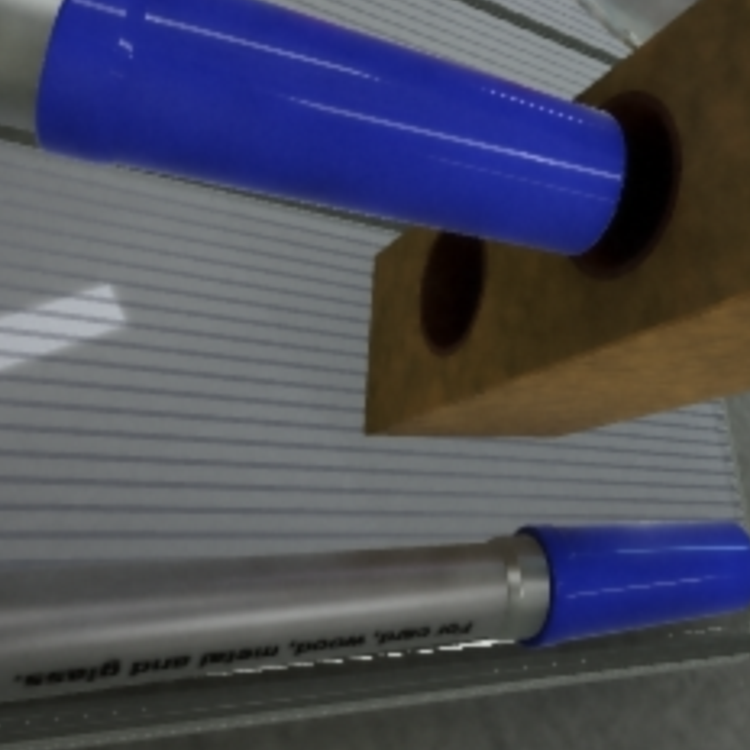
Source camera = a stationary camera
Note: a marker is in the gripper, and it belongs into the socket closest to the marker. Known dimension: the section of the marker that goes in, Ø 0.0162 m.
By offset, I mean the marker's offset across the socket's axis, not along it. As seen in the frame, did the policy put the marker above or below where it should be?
Below

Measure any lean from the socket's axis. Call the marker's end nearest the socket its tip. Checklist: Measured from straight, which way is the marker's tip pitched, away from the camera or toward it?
The tip is pitched 9° toward the camera.

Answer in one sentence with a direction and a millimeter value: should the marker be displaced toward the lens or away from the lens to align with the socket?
It should be displaced 2.1 mm away from the lens.
